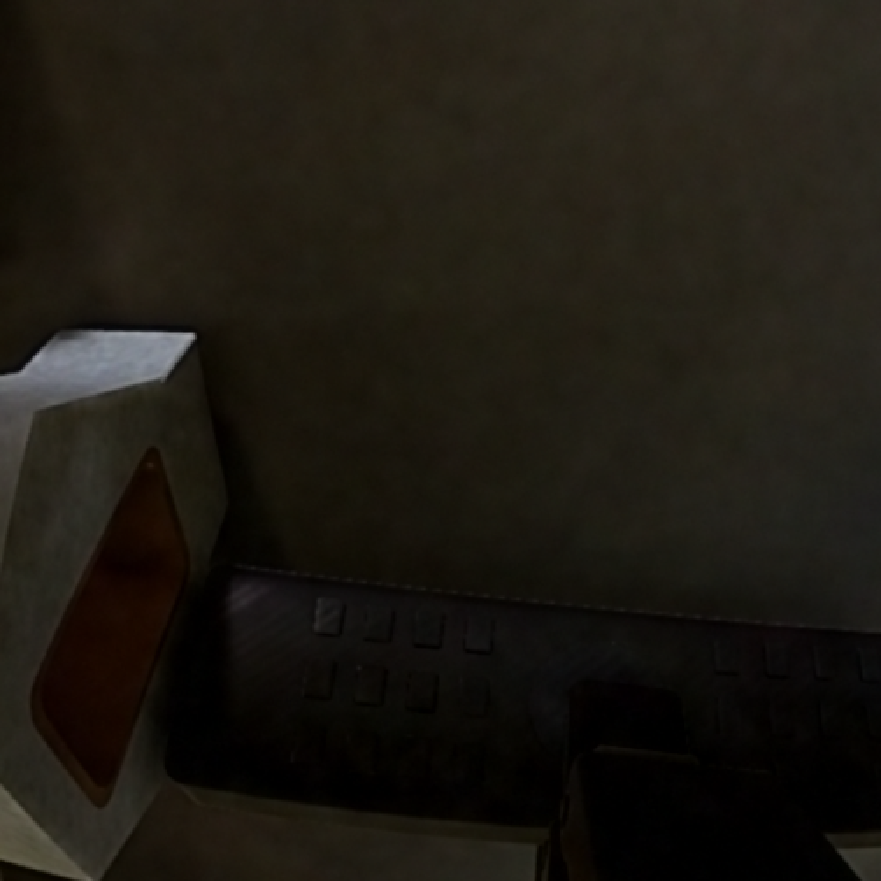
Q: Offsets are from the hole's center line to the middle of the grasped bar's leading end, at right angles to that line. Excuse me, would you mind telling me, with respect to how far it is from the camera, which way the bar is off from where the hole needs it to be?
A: Too far from the camera

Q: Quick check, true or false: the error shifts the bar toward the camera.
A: False

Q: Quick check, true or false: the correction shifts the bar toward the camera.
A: True

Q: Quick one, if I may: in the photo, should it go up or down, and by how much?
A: Up, 9.1 mm

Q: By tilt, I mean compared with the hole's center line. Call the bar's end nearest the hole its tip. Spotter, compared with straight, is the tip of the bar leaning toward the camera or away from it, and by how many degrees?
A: Toward the camera, 3.8°

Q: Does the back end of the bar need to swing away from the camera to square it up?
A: No

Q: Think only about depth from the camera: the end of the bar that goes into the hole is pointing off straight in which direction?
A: Toward the camera
